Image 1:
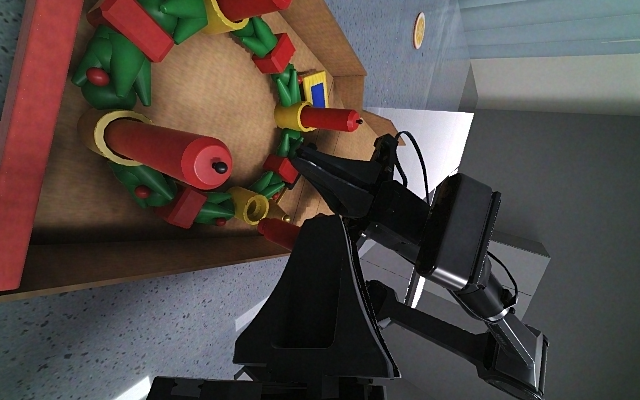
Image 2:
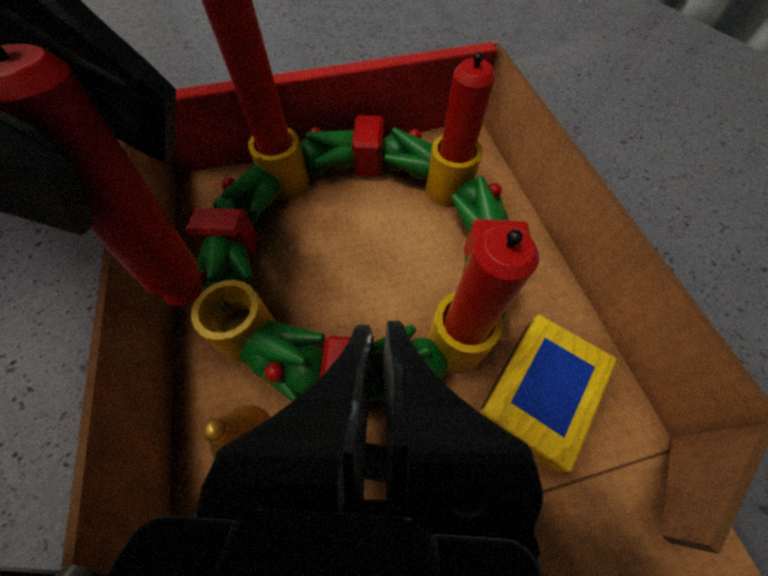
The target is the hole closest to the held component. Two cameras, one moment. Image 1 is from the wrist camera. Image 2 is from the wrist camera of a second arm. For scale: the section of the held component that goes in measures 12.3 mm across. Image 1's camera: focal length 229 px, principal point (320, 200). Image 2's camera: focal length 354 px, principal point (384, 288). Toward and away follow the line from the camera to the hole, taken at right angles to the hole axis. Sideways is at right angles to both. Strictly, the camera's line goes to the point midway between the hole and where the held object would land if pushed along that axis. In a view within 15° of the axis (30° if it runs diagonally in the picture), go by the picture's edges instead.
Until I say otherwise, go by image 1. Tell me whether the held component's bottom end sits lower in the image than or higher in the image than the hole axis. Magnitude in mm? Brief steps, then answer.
Leading end at (263, 225), hole at (257, 210)
Gap along the axis ≈ 12.6 mm
Pushed straight in, it lands at (252, 219)
Its miss has a component of 11.0 px down in the image
Scale that way ≈ 1.35 px/mm
Offset = 11.0 / 1.35 = 8.1 mm
Final answer: Lower, 8.1 mm
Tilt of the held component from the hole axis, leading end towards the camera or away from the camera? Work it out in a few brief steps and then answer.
If it were straight, the held component would be seen about 48° from end-on
It's seen about 42° from end-on
Its back end leans 48 - 42 = 6° towards the camera, so its leading end points away from the camera
Final answer: Away
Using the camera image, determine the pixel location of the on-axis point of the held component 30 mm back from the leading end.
(292, 237)
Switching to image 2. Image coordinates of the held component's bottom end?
(185, 292)
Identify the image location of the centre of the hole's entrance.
(224, 308)
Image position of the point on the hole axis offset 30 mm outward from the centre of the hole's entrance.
(183, 263)
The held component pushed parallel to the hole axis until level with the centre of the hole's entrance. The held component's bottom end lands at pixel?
(202, 308)
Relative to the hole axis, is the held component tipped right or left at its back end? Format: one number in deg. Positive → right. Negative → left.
+6
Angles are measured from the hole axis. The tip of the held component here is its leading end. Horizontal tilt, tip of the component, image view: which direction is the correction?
Right
